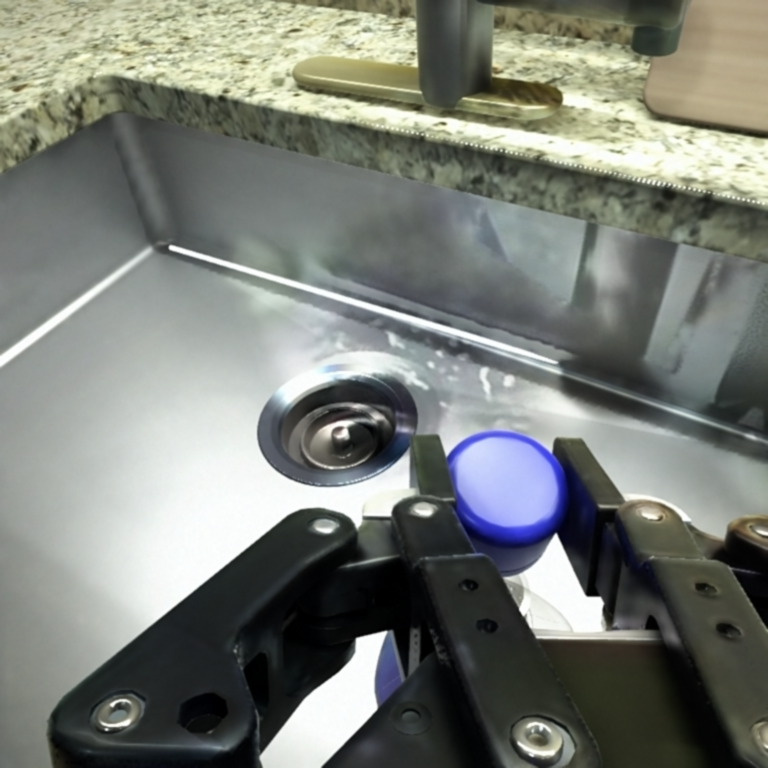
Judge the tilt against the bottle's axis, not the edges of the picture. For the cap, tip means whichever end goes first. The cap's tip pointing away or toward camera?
away
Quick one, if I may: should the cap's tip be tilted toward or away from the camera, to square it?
Toward
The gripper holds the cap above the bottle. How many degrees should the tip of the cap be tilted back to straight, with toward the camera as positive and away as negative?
+6.6°
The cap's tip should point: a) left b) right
b
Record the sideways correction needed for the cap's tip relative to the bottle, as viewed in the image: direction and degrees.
Right, 7.0°
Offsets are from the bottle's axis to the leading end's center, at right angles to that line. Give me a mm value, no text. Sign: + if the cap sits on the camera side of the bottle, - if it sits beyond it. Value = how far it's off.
-2.7
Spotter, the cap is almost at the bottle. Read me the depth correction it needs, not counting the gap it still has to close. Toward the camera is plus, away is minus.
+2.7 mm
